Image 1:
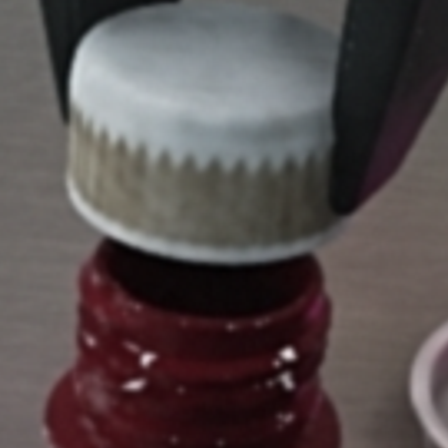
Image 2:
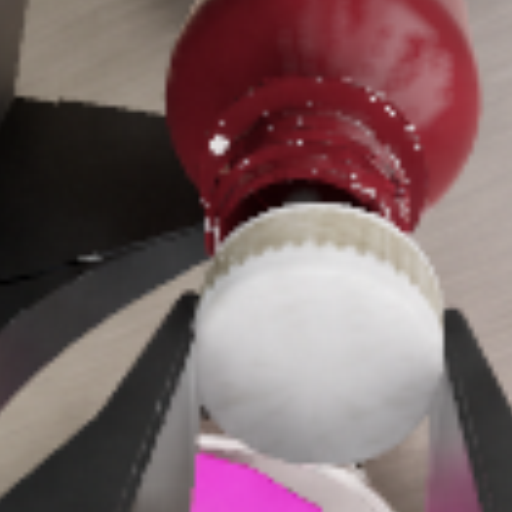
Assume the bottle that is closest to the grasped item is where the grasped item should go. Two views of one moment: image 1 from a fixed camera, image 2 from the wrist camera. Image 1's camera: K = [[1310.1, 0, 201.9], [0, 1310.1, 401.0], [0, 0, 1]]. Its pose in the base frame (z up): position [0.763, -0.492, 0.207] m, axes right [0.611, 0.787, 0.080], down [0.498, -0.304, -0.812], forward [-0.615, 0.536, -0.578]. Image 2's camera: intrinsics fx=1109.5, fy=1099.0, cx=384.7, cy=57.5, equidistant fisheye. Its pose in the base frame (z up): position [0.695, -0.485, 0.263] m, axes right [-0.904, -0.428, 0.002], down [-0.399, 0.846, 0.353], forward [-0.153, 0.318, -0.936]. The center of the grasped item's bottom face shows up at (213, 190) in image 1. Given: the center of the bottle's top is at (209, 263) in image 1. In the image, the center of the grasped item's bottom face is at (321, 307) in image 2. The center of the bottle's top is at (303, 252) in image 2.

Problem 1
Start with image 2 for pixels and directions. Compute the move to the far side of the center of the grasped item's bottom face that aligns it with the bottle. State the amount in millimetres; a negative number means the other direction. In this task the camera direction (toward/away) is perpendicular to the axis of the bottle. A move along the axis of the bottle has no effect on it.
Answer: -4.4
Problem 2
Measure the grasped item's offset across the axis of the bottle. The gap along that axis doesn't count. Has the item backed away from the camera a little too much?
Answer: Yes
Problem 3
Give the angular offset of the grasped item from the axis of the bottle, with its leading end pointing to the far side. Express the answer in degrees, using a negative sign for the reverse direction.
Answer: 1.4
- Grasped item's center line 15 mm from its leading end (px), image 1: (225, 53)
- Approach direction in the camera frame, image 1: [-0.08, 0.81, 0.58]
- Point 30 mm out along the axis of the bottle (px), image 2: (285, 396)
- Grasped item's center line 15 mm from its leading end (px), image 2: (314, 376)
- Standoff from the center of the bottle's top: 5.7 mm
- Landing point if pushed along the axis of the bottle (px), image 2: (323, 283)
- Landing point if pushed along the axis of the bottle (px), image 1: (208, 238)
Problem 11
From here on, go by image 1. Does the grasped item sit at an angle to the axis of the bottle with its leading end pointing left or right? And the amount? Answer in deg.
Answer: Right, 0.4°
